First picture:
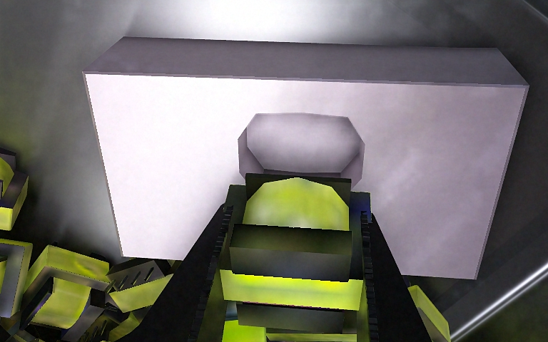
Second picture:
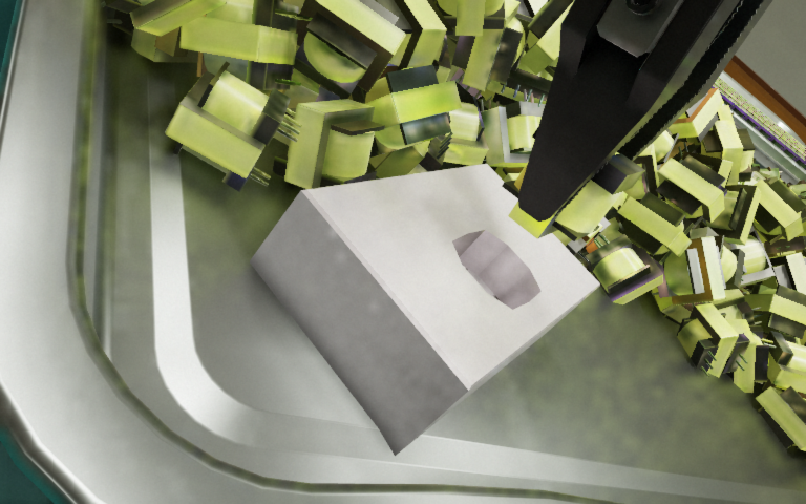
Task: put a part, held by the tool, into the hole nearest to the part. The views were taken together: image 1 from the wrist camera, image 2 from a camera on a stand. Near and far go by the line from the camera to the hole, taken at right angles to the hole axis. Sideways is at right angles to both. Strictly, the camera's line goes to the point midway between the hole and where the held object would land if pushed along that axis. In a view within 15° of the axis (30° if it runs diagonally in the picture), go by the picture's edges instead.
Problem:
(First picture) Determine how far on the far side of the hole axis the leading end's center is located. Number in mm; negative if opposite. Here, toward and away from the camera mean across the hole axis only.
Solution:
0.3
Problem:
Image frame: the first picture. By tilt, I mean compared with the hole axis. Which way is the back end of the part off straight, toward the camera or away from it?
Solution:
Away from the camera, by 9°.
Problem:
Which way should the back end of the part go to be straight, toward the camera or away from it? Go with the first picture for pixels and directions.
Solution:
Toward the camera, by 9°.
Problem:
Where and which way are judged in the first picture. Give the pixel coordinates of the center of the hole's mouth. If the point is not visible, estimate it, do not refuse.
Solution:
(300, 158)
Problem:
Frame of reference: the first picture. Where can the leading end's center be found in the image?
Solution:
(298, 203)
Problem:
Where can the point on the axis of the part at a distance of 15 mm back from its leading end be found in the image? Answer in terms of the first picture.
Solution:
(292, 271)
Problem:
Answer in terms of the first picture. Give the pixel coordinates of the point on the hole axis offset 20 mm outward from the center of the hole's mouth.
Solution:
(293, 217)
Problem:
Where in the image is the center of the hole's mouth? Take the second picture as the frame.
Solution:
(498, 267)
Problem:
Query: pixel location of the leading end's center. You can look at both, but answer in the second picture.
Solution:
(542, 220)
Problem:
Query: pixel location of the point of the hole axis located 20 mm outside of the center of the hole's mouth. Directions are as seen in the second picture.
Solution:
(560, 205)
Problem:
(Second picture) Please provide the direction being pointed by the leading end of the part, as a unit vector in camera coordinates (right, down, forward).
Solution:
[-0.47, 0.77, 0.43]
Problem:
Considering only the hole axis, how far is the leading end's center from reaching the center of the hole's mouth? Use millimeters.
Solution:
15.3 mm
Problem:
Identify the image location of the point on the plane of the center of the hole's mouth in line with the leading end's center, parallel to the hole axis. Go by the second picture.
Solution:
(496, 266)
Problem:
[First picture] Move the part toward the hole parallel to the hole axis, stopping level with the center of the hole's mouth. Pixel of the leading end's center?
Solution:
(303, 160)
